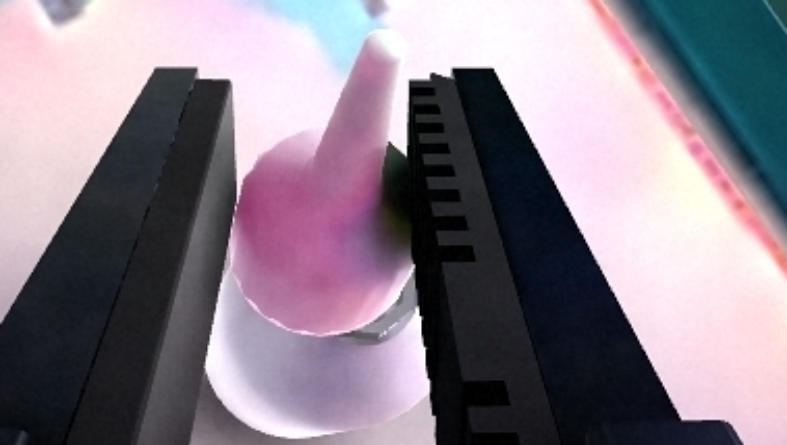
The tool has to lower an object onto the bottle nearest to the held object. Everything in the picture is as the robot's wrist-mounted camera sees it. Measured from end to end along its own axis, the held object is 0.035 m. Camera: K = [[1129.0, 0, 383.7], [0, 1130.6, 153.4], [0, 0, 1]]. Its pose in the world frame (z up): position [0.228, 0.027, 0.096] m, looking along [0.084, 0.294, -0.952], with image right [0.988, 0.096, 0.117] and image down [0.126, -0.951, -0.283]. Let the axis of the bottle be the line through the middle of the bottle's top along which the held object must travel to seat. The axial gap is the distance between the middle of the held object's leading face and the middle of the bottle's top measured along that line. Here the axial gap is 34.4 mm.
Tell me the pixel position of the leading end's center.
(318, 253)
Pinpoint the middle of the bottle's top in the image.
(366, 283)
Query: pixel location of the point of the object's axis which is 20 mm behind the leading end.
(348, 149)
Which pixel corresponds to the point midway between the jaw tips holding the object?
(325, 139)
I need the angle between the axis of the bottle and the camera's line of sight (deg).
12
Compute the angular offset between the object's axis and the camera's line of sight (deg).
24
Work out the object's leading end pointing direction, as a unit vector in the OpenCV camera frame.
[-0.16, 0.47, 0.87]
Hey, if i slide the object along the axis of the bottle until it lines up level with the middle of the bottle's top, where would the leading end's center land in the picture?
(301, 310)
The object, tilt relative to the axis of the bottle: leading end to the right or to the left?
Left
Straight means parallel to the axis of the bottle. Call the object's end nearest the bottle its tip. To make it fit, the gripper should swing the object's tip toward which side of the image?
Right
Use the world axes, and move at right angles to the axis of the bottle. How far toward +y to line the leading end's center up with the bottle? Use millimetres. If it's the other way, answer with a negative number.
4
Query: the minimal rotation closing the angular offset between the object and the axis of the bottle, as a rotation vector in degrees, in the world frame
[12, -2, 0]
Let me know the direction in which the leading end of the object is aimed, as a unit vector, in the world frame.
[-0.03, -0.21, -0.98]
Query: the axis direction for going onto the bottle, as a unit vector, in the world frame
[0.00, 0.00, -1.00]
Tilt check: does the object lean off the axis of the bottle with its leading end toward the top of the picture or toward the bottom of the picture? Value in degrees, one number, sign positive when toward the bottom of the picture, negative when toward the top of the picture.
12
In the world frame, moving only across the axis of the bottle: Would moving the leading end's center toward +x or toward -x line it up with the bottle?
+x
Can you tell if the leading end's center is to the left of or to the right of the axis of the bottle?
Left
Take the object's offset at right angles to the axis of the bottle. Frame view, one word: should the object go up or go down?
up
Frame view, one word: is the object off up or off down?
down
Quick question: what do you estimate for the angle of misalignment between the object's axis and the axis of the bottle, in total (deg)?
12
